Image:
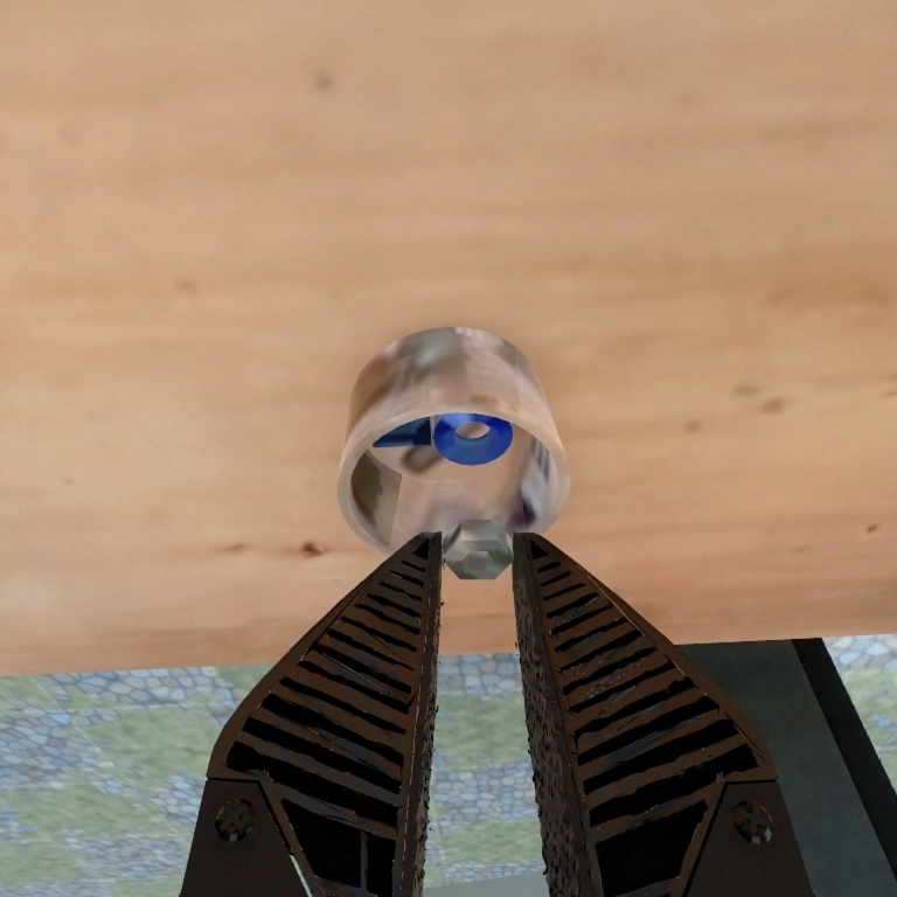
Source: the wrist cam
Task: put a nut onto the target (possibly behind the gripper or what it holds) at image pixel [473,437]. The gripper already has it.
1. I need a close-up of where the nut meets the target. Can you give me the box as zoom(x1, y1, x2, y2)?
zoom(300, 330, 570, 600)
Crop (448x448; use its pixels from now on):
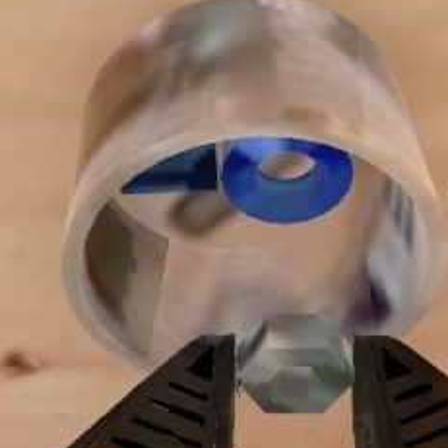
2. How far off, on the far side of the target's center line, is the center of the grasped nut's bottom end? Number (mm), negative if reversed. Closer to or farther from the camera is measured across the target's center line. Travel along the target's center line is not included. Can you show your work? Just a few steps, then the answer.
Leading end at [294, 347], target at [287, 177]
Gap along the axis ≈ 19.1 mm
Pushed straight on, it lands at [287, 230]
Its miss has a component of 53.3 px further from the camera
Scale that way ≈ 5.96 px/mm
Offset = 53.3 / 5.96 = 8.9 mm
Answer: +8.9
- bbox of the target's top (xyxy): [221, 125, 352, 224]
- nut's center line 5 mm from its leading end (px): [295, 382]
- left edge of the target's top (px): [220, 181]
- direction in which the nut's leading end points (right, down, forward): [0.00, -0.66, 0.75]
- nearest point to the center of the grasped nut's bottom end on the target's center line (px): [294, 293]
